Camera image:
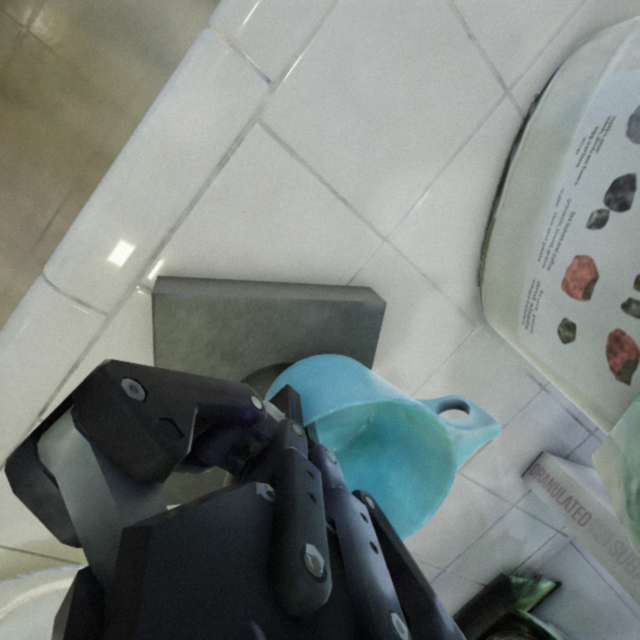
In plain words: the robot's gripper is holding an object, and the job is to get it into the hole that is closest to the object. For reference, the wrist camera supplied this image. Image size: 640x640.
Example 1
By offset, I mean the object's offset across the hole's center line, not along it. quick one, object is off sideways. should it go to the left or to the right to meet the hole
to the left

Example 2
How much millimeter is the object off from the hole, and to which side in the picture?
23.8 mm to the right

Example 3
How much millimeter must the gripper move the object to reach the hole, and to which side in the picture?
23.8 mm to the left

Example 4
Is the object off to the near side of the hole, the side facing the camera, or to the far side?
near

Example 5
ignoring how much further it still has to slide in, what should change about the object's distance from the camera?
make it farther
